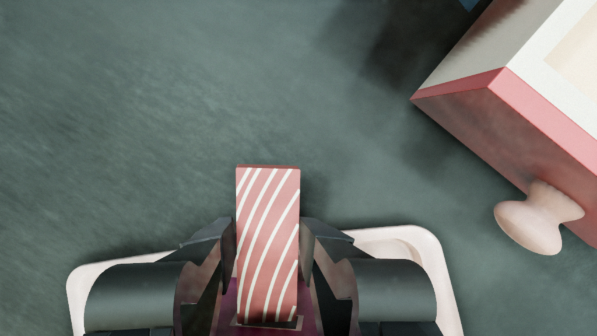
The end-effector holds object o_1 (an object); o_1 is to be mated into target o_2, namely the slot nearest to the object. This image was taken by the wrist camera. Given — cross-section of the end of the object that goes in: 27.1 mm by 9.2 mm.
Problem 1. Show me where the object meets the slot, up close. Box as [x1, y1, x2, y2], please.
[140, 86, 390, 336]
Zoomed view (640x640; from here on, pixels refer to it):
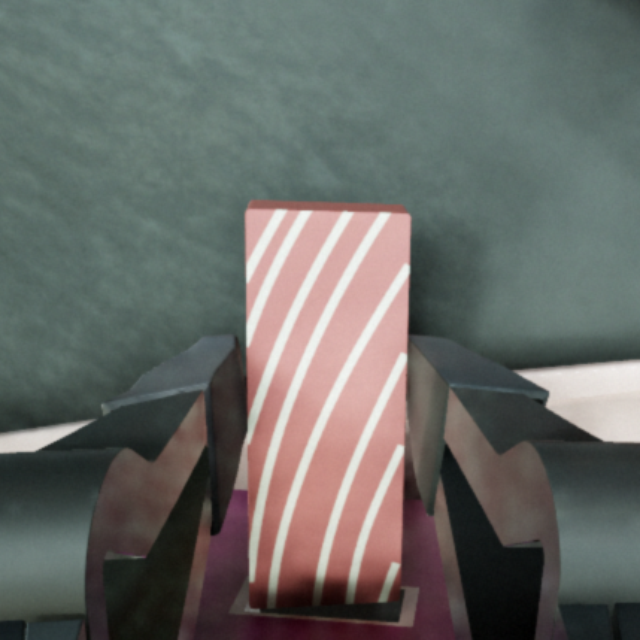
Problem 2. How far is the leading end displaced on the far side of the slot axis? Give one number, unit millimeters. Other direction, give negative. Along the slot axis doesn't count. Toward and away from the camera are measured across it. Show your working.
Leading end at [324, 591], slot at [326, 600]
Gap along the axis ≈ 0.1 mm
Pushed straight in, it lands at [324, 592]
Its miss has a component of 8.2 px farther from the camera
Scale that way ≈ 3.23 px/mm
Offset = 8.2 / 3.23 = 2.5 mm
Final answer: 2.5
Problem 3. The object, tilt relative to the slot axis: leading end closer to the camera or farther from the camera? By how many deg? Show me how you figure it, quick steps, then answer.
If it were straight, the object would be seen about 57° from end-on
It's seen about 57° from end-on
Its tail end leans 57 - 57 = 0°
Final answer: 0°
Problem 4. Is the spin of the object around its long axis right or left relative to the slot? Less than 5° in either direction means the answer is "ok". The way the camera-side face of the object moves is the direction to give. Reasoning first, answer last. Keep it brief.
Across its leading end, its midline runs from [250, 594] to [397, 588]
Matched to the slot, that would run from [253, 585] to [397, 598]
So it's rolled about 13° right
Final answer: right
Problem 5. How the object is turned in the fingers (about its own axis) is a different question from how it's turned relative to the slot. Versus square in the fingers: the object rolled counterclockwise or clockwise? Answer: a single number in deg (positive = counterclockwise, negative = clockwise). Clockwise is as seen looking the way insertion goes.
1
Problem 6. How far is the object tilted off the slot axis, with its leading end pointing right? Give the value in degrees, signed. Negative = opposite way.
-1
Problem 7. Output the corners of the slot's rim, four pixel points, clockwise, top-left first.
[259, 579], [405, 589], [399, 622], [243, 611]
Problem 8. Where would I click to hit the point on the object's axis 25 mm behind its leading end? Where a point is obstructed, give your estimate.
[326, 465]
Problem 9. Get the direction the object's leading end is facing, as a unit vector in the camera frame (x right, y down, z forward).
[-0.03, 0.98, 0.18]
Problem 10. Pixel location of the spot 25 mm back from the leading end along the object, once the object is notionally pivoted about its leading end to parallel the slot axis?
[323, 464]
